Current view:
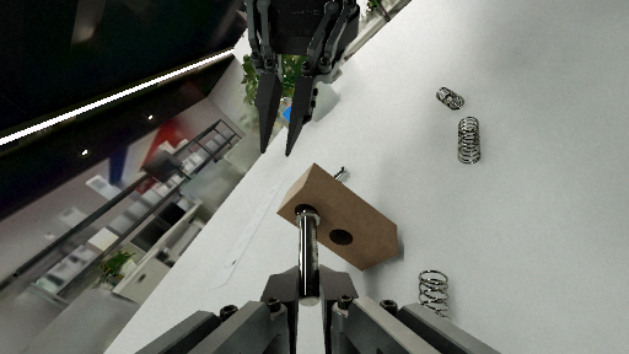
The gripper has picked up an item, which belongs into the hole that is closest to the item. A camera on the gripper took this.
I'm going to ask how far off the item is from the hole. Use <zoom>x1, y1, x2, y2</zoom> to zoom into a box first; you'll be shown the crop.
<zoom>230, 170, 360, 300</zoom>
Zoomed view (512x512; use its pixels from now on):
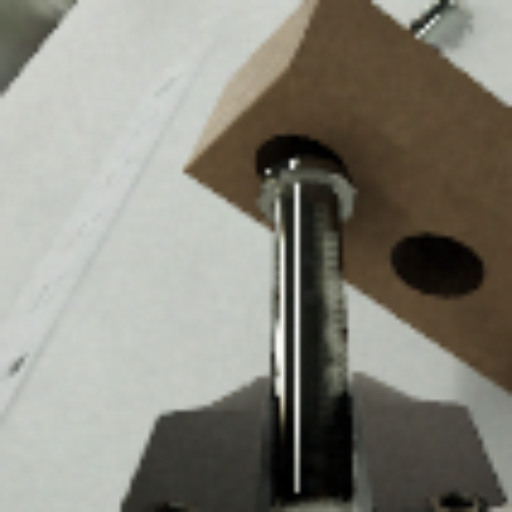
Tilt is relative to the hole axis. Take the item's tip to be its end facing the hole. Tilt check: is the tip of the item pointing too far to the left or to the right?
left
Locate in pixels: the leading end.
(306, 188)
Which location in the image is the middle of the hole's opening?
(301, 171)
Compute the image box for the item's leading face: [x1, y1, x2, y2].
[259, 154, 354, 220]
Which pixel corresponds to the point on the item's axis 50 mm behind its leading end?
(311, 459)
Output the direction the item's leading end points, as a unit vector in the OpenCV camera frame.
[-0.03, -0.61, 0.79]
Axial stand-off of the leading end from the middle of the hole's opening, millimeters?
4.3 mm
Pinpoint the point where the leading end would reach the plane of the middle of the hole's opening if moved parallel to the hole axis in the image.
(313, 171)
